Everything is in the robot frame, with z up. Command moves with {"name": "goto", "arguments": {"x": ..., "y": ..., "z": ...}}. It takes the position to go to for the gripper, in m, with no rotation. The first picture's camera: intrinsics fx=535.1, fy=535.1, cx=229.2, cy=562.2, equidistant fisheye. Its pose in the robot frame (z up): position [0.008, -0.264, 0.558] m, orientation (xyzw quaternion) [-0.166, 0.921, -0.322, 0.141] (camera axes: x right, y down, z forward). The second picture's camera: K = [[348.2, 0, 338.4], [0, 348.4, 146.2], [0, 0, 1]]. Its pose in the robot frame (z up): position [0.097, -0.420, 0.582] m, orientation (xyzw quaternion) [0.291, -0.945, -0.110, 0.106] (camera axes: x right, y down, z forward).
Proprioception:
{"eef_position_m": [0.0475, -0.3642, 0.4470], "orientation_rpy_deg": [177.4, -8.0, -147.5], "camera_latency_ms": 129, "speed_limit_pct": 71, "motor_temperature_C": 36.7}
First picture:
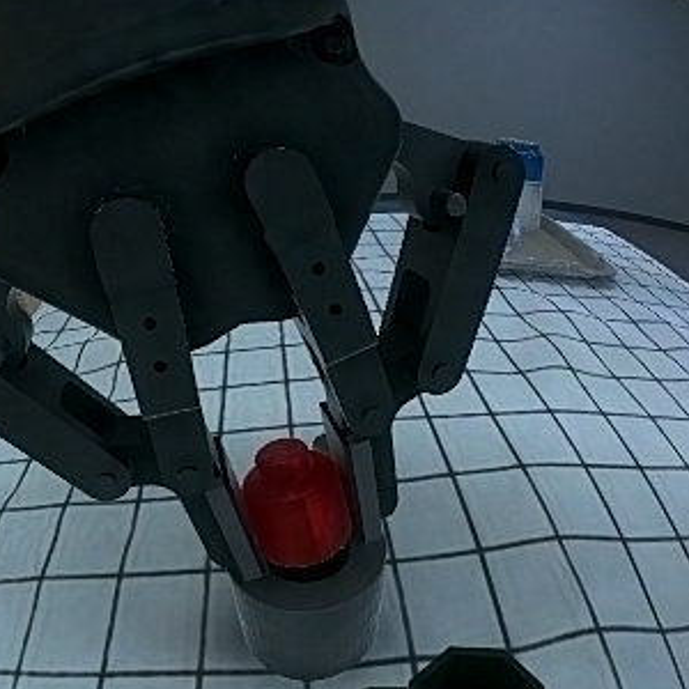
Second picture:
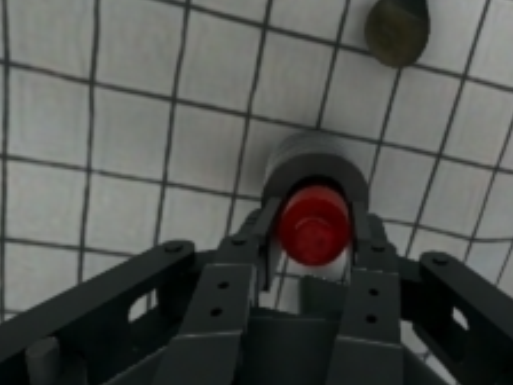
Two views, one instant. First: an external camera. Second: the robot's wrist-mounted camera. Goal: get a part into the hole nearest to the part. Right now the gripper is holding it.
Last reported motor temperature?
36.7 C
